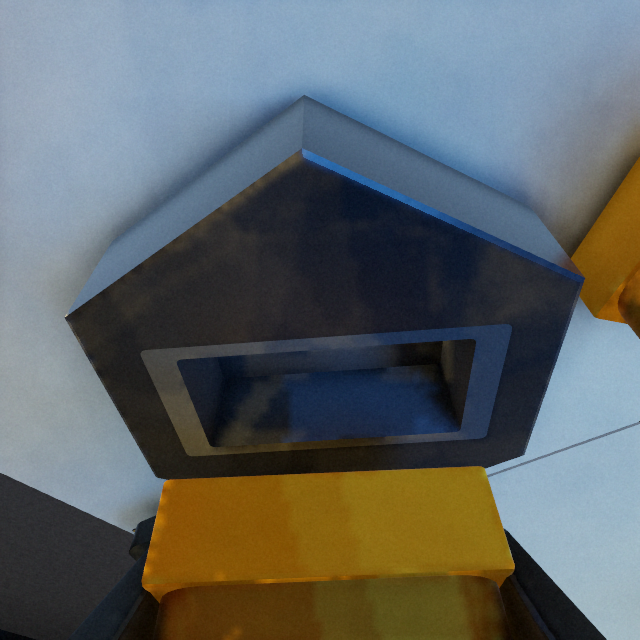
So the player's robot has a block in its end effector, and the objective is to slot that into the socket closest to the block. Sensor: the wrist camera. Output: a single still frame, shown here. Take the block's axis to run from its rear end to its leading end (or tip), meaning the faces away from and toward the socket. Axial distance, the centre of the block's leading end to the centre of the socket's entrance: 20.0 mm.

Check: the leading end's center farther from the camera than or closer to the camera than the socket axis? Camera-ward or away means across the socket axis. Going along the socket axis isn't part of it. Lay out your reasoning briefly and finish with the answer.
Leading end at (326, 507), socket at (329, 398)
Gap along the axis ≈ 20.0 mm
Pushed straight in, it lands at (324, 430)
Its miss has a component of 31.9 px farther from the camera
Scale that way ≈ 2.63 px/mm
Offset = 31.9 / 2.63 = 12.1 mm
Answer: Farther
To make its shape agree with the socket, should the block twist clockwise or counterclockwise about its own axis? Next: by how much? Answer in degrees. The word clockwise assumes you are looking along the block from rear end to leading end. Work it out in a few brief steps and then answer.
Across its leading end, its midline runs from (181, 514) to (471, 501)
Matched to the socket, that would run from (183, 516) to (472, 498)
So it's rolled about 3° clockwise
Answer: 3 degrees counterclockwise
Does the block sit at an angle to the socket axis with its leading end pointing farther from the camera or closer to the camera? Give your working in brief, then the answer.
If it were straight, the block would be seen about 62° from end-on
It's seen about 65° from end-on
Its rear end leans 65 - 62 = 3° farther from the camera, so its leading end points closer to the camera
Answer: Closer
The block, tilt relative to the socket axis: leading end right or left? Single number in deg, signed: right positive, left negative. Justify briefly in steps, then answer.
Leading end at (326, 507)
20 mm back along its center line: (330, 613)
If it were straight, that would be at (328, 612)
The difference has a component of 1.2 px right
At about 5.44 px/mm, that's 1.2 / 5.44 = 0.2 mm
Its rear end leans asin(0.2 / 20) = 1° that way, so its leading end points left
Answer: -1
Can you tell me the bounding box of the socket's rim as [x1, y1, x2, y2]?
[175, 338, 476, 447]
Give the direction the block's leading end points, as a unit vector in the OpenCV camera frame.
[-0.03, -0.69, 0.73]
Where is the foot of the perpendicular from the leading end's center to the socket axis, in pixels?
(332, 477)
